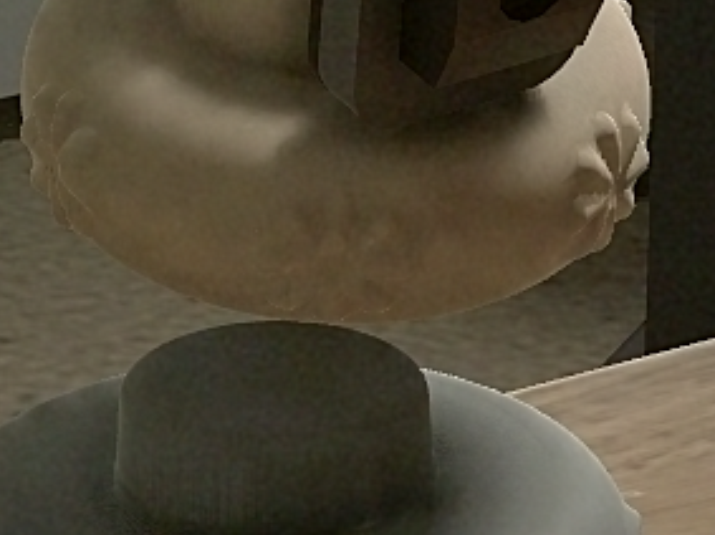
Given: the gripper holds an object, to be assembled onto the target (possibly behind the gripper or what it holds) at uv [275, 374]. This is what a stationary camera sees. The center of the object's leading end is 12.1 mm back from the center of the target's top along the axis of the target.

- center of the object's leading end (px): (330, 182)
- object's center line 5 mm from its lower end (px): (333, 132)
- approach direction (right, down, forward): [0.01, 0.90, 0.43]
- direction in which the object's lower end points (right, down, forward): [-0.03, 0.81, 0.59]
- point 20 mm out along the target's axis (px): (274, 148)
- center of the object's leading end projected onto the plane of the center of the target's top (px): (329, 315)
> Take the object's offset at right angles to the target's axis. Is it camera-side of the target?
No.
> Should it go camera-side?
Yes.
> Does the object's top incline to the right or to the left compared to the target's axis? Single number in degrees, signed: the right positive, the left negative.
3
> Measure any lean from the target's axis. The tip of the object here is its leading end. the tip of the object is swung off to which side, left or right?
left
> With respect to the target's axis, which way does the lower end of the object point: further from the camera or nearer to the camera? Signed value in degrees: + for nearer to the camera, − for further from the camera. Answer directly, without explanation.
-10
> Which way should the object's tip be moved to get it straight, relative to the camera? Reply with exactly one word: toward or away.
toward
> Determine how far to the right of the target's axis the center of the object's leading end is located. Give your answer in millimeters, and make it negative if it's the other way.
5
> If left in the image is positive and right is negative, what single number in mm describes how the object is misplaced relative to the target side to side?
-5 mm
